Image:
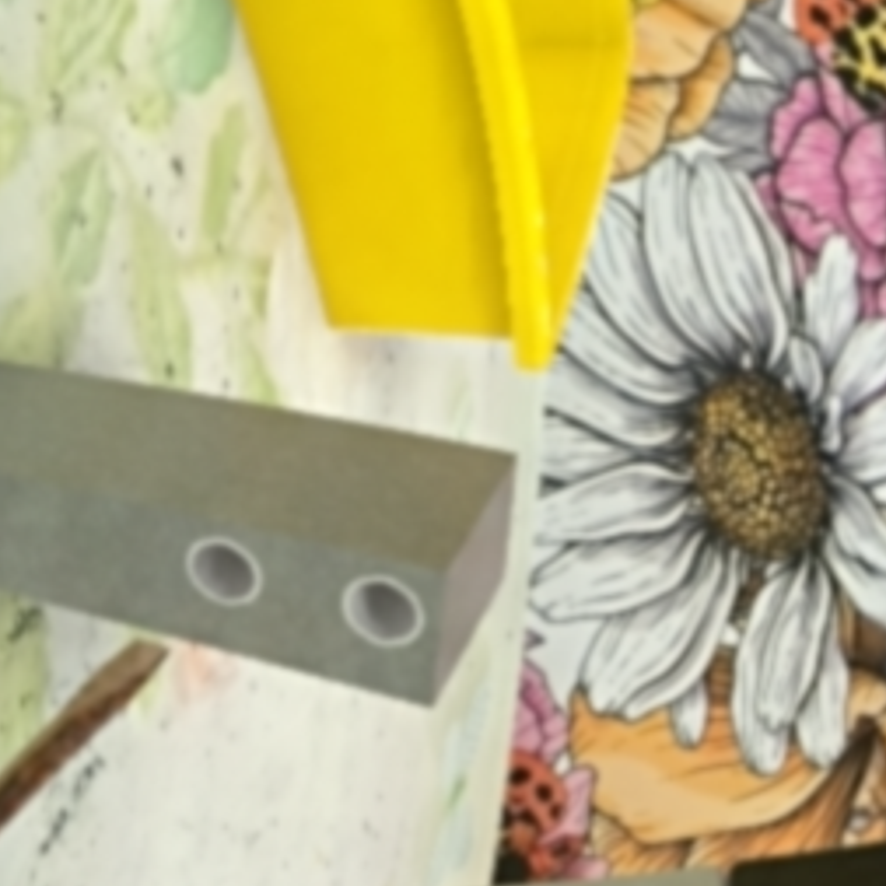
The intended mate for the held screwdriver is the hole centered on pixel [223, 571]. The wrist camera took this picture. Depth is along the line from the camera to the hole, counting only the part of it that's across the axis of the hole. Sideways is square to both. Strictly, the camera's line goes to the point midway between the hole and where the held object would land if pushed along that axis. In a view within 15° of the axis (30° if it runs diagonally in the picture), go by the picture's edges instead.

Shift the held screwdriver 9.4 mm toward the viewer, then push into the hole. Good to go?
No. That move goes the wrong way. Move the held screwdriver 9.4 mm away from the viewer. Then slide it straight in.

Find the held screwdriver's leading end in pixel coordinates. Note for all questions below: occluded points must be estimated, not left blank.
(153,645)

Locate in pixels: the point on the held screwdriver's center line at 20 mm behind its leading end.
(73,727)

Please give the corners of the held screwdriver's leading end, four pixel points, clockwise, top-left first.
(135,636), (171,646), (171,653), (135,643)

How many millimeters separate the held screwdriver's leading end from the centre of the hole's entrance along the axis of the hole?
32.8 mm

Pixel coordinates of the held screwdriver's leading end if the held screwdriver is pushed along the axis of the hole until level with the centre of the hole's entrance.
(255,534)

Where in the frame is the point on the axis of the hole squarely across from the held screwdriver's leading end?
(120,683)
